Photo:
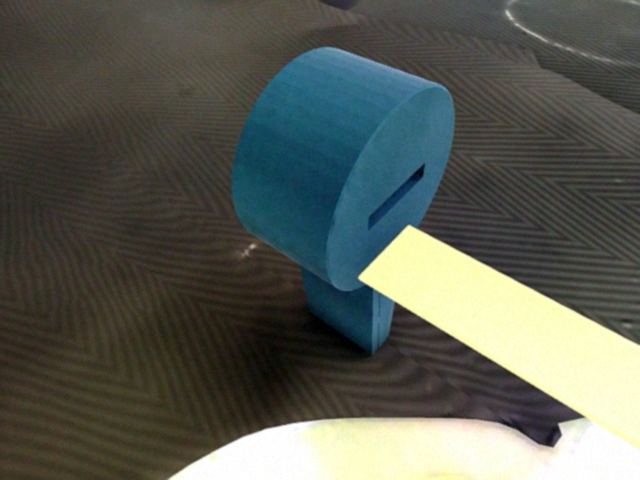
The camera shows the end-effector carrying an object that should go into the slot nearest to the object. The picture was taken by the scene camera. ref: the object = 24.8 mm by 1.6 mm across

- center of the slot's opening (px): (397, 195)
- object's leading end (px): (384, 250)
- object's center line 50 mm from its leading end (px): (570, 355)
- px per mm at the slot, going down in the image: 3.5
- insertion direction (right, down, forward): [-0.77, -0.46, 0.45]
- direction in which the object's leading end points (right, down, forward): [-0.79, -0.47, 0.40]
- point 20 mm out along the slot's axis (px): (459, 226)
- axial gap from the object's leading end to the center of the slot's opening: 7.8 mm
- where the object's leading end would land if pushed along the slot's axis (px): (360, 237)
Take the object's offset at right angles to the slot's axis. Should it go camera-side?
No.
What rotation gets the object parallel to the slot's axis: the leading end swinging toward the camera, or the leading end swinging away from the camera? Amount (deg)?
away, 3°
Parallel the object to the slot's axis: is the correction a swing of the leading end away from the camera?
yes
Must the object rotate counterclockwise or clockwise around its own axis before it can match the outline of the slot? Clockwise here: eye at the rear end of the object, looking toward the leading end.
counterclockwise
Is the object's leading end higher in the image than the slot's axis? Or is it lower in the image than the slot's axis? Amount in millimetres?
lower, 15.1 mm
